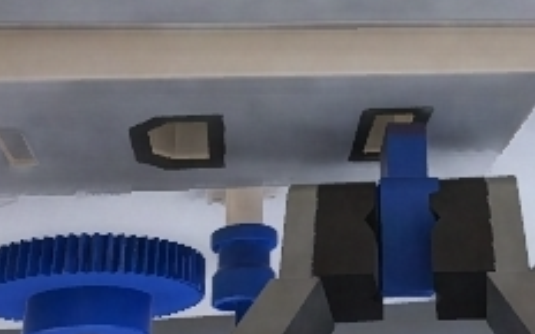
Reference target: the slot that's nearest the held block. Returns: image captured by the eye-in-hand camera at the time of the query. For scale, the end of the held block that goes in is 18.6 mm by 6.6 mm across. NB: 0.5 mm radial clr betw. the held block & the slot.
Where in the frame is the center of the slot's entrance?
(388, 136)

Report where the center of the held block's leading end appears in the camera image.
(401, 138)

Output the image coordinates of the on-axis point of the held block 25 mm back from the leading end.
(406, 288)

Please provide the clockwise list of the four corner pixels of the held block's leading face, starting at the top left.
(386, 122), (425, 122), (413, 153), (379, 153)

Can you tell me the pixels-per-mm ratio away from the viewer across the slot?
2.1

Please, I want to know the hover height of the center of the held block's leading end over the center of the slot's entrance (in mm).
2 mm

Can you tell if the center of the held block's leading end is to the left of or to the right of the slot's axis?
right

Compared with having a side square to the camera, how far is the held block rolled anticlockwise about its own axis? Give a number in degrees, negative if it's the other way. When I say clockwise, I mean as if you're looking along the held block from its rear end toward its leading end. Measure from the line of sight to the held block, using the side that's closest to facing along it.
-6

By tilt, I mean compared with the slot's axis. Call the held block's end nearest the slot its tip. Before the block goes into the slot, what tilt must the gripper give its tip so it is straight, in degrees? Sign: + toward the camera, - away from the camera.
-5°

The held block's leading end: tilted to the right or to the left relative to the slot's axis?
right

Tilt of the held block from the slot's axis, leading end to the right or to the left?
right

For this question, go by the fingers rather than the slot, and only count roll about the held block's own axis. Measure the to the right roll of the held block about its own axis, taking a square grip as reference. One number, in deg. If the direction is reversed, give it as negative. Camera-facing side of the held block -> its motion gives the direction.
9

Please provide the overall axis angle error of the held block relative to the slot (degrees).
7°

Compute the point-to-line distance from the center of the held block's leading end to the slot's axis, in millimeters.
3 mm
